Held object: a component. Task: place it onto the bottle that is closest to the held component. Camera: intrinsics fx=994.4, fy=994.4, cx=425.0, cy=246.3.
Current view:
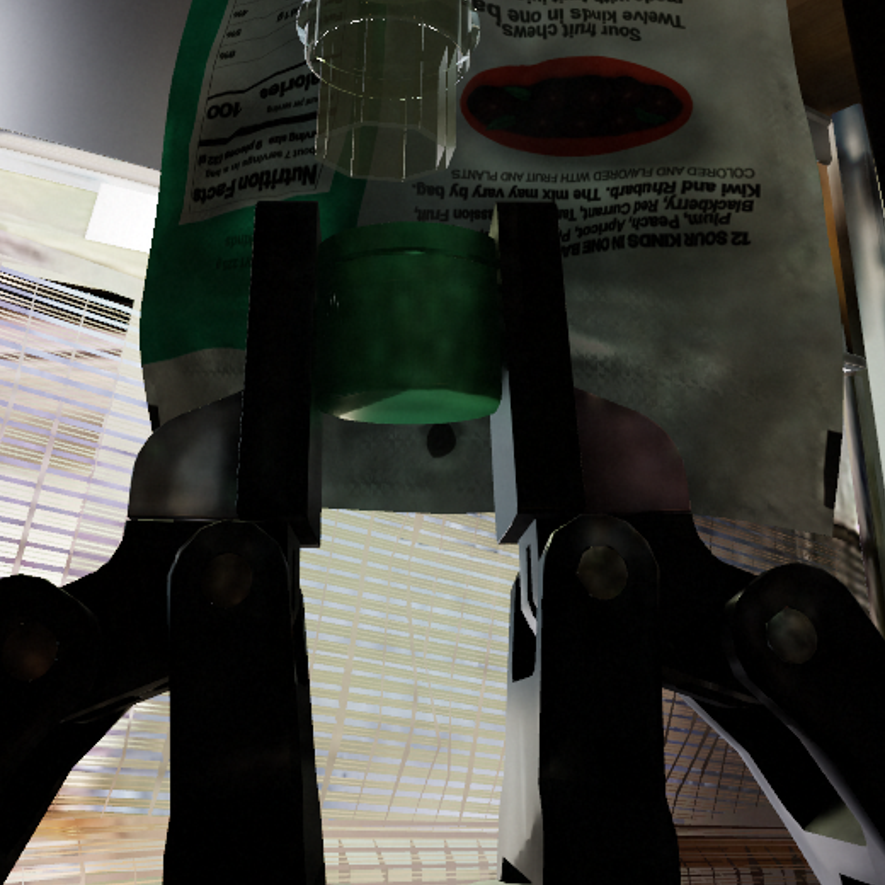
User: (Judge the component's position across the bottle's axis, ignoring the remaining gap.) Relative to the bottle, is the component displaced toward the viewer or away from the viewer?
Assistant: Toward the viewer
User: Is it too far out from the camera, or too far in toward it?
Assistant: Too far in toward the camera, 5.2 mm.
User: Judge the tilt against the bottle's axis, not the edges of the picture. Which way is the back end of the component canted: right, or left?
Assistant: It's canted right.
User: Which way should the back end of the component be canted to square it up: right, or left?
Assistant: It should be canted left.
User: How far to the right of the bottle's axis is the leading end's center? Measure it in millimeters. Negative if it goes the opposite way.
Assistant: 4.1
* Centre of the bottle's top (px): [383, 153]
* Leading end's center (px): [410, 255]
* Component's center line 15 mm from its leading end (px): [410, 370]
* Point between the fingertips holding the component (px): [408, 234]
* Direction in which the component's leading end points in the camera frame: [0.00, -0.94, 0.35]
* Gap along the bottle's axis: 16.8 mm
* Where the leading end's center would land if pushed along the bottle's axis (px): [414, 138]
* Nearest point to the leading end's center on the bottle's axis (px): [379, 267]
